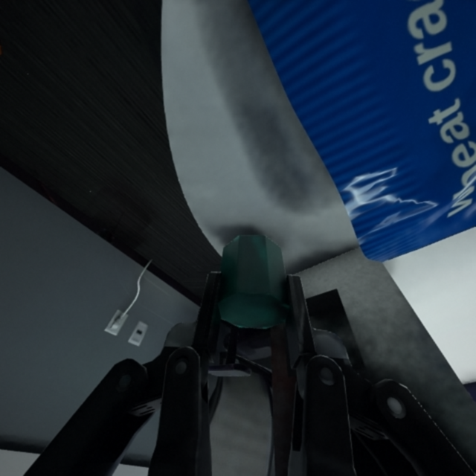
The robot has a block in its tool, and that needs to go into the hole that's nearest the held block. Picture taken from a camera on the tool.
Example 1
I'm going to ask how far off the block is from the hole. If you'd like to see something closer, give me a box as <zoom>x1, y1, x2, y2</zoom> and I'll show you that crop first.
<zoom>210, 190, 420, 400</zoom>
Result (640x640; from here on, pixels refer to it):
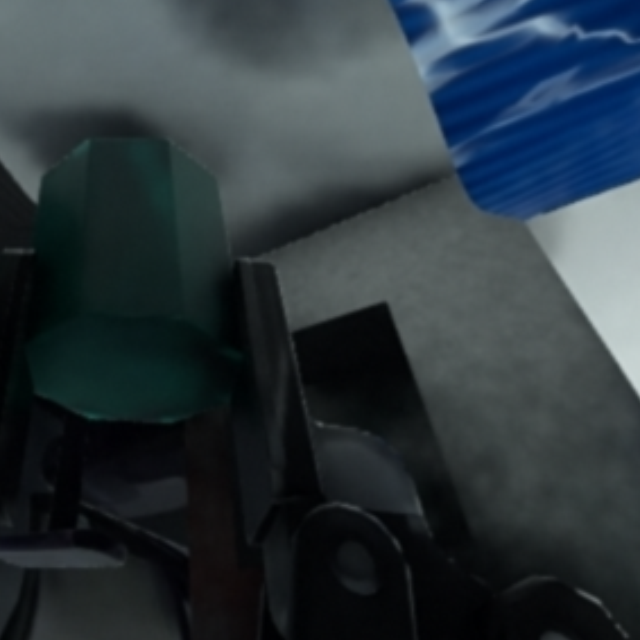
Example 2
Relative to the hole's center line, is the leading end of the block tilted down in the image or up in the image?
Up
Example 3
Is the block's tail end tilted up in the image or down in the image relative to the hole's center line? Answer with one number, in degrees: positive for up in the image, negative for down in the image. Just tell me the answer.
-8
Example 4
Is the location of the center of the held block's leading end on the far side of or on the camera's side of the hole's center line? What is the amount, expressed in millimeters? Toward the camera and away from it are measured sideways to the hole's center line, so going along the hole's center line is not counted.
19 mm to the far side
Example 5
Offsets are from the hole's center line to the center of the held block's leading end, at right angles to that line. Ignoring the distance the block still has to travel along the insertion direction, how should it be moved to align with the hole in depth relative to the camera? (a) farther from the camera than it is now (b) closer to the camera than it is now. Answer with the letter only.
b
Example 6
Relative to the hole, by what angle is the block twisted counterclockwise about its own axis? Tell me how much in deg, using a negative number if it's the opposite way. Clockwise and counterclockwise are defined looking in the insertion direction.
0
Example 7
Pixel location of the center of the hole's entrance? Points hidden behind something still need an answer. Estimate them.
(316, 428)
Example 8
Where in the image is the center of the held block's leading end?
(192, 315)
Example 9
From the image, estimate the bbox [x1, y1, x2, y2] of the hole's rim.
[218, 299, 475, 574]
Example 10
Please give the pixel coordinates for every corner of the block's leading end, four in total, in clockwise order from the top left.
(154, 255), (215, 220), (243, 398), (164, 427)
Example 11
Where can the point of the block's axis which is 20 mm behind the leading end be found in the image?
(123, 274)
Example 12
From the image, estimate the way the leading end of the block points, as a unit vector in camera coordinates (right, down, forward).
[0.74, 0.52, 0.43]
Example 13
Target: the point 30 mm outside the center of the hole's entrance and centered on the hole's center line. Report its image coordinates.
(231, 356)
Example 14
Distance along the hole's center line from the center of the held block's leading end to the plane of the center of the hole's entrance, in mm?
24 mm
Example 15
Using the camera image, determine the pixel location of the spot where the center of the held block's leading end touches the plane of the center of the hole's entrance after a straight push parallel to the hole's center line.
(254, 369)
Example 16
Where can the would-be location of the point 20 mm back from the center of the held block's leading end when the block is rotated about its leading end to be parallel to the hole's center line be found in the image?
(131, 263)
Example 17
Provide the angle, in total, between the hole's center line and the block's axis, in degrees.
8
